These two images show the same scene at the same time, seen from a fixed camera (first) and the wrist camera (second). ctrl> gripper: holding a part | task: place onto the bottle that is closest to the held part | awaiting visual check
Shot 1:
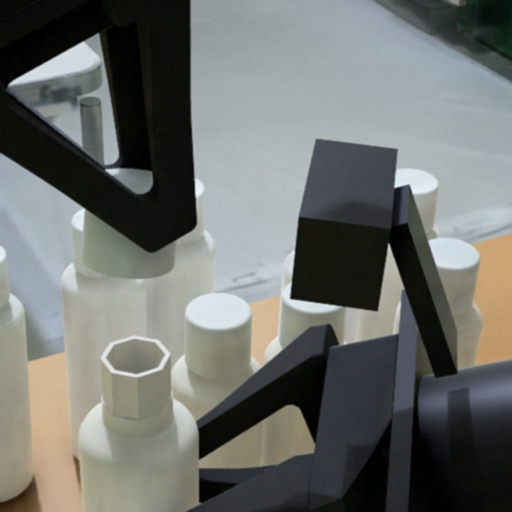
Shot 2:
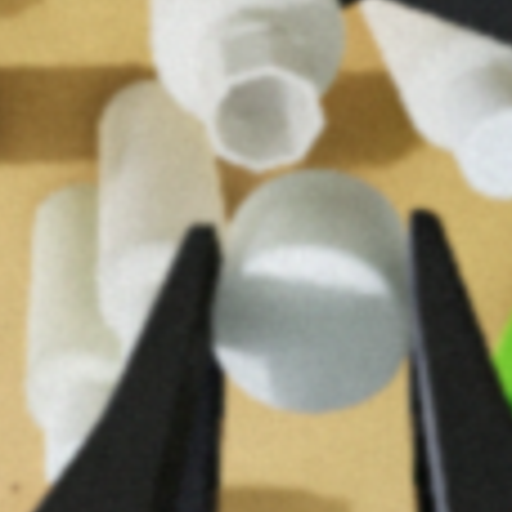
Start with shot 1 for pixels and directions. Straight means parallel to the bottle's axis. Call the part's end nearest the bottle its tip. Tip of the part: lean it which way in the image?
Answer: Right
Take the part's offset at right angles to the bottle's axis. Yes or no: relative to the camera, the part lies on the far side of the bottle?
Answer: No
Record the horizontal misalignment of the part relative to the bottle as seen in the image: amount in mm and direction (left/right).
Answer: 1 mm left
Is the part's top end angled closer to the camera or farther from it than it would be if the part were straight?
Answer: It's angled farther from the camera.
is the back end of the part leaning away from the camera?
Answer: yes
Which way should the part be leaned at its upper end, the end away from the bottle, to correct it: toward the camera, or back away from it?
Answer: Toward the camera
